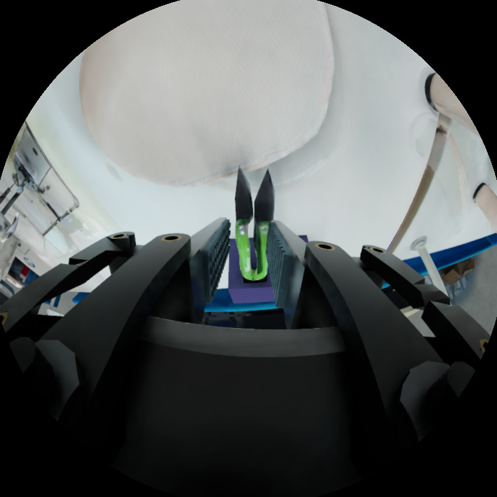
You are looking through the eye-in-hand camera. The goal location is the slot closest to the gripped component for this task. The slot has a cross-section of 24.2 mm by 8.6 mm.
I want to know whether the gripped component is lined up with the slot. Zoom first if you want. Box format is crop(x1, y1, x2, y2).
crop(190, 190, 310, 310)
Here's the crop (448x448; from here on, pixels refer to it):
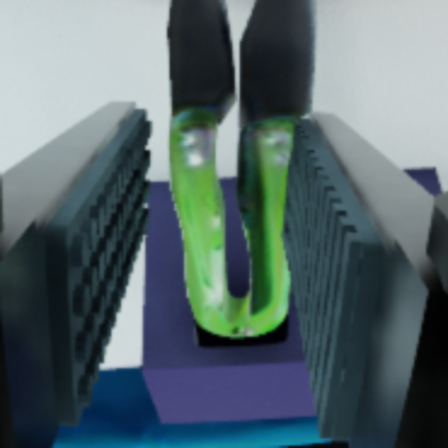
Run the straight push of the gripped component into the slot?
Not yet. Swing the gripped component's tail end 2.6° toward the viewer, pivoting on its leading end. Then push it straight in.
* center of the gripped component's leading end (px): [241, 325]
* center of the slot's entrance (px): [241, 331]
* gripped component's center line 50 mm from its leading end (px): [235, 190]
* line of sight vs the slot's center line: 26.6°
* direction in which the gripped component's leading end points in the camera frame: [0.05, 0.63, 0.78]
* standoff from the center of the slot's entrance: 3.4 mm
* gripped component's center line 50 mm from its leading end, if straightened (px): [236, 200]
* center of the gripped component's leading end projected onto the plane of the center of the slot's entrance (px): [241, 331]
